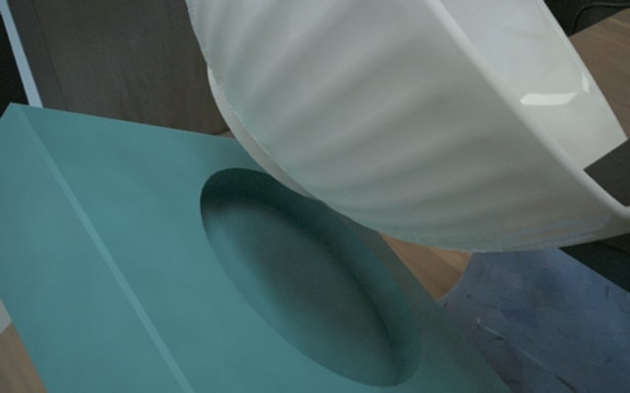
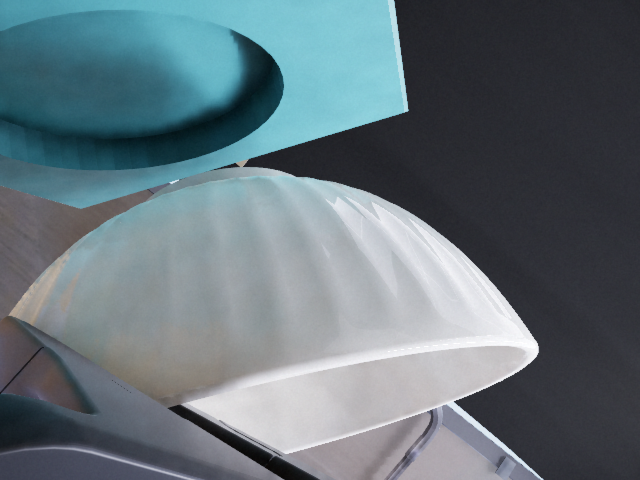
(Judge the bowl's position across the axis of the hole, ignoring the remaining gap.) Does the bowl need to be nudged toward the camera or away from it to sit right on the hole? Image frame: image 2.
Toward it
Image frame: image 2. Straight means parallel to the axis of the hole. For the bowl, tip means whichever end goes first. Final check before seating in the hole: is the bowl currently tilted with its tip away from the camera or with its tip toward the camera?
It is tilted with its tip 15° away from the camera.
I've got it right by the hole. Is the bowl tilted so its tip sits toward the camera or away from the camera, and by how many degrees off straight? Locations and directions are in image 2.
Tip away from the camera, 15°
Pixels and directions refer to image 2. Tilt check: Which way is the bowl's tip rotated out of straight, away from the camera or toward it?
The tip is rotated 15° away from the camera.
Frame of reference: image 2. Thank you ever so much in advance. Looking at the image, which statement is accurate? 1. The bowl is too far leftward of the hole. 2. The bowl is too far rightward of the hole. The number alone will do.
2
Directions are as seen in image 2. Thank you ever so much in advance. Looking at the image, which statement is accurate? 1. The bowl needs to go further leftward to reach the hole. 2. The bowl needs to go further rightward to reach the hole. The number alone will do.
1
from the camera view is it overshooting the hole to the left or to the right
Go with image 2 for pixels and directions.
to the right
